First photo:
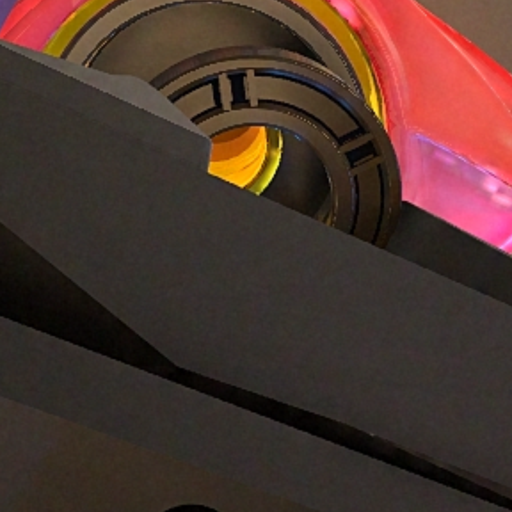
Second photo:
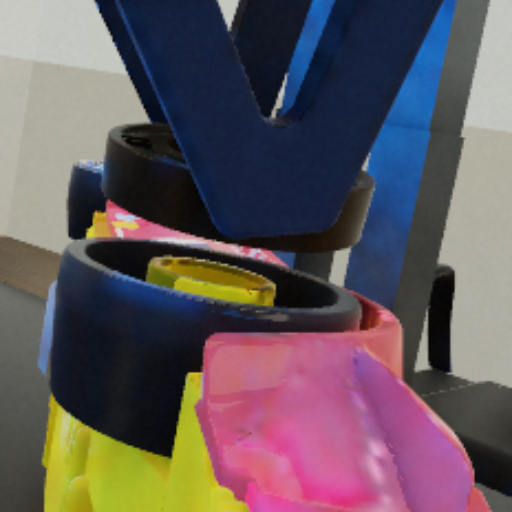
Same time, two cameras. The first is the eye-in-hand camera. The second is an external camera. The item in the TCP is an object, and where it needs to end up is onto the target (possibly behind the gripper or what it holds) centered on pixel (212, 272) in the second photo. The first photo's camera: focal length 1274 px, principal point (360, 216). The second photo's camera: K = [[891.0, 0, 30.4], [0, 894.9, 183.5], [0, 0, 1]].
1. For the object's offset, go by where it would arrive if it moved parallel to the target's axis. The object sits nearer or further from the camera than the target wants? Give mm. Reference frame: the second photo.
Nearer, 6.1 mm.
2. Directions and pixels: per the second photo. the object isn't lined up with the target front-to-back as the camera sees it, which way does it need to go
back, away from the camera
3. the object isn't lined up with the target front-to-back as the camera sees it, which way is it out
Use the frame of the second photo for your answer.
forward, toward the camera
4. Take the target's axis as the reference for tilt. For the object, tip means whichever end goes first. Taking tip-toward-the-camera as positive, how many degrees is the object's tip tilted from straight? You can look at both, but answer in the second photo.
-7 degrees
